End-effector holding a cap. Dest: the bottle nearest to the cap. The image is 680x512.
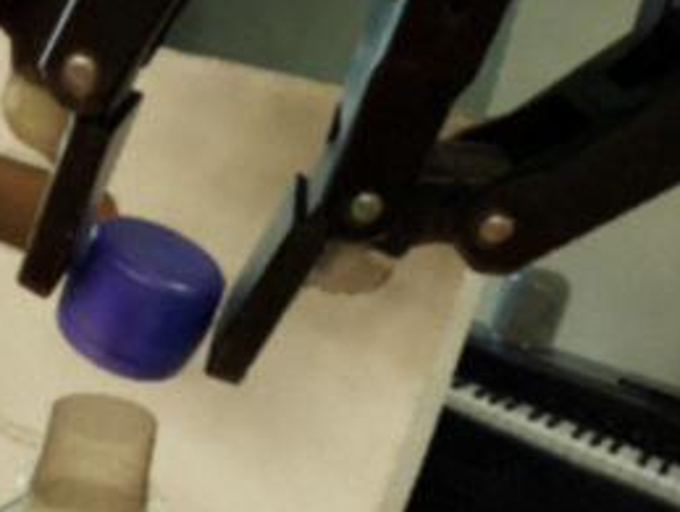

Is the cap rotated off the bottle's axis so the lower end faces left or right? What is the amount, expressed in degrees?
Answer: left, 13°
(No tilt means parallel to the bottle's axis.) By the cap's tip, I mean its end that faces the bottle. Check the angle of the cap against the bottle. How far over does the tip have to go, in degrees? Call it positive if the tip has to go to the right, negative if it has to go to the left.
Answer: +13°
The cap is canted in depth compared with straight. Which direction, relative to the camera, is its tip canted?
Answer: Away from the camera
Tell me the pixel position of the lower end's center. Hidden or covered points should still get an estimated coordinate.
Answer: [121, 336]
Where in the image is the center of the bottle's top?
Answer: [105, 415]
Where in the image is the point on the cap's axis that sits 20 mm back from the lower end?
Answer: [160, 257]
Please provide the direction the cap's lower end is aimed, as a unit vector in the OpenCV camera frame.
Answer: [-0.42, 0.82, 0.39]
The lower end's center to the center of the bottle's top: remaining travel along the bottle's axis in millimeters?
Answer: 18 mm
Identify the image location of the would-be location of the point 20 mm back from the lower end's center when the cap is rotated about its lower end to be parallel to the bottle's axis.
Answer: [140, 244]
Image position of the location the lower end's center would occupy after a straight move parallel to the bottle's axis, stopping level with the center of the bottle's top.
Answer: [105, 415]
